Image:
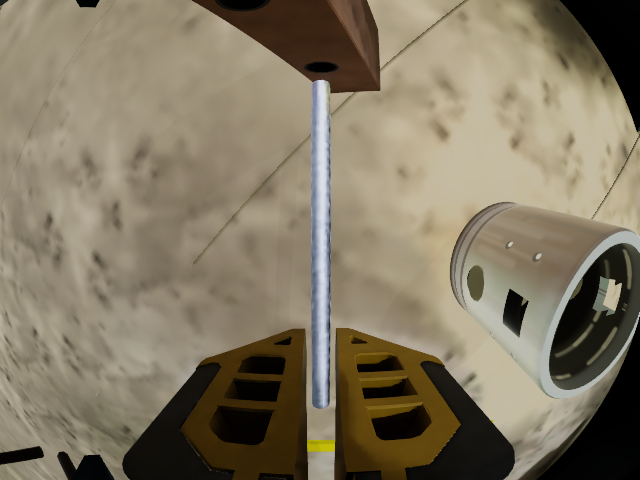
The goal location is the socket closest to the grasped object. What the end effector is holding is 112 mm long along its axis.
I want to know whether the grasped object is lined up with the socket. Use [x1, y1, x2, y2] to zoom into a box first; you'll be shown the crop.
[280, 30, 410, 160]
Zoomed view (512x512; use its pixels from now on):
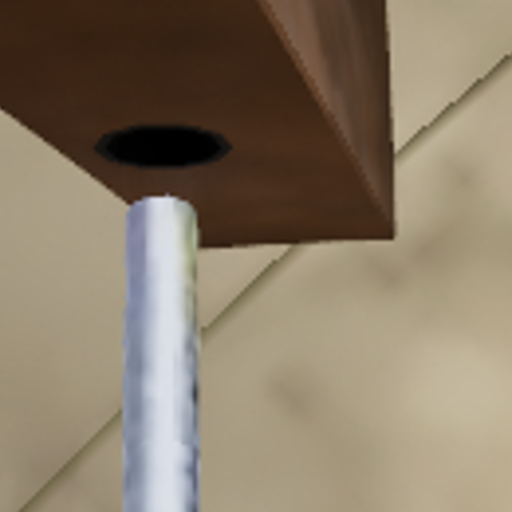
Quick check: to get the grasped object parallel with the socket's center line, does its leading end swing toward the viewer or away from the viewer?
Toward
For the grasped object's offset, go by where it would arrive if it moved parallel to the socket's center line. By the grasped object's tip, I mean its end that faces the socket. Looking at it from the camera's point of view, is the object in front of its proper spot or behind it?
behind
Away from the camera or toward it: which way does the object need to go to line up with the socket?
toward
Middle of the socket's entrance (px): (162, 147)
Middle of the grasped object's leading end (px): (161, 209)
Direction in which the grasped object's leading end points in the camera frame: [0.00, -1.00, -0.03]
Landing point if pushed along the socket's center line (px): (161, 176)
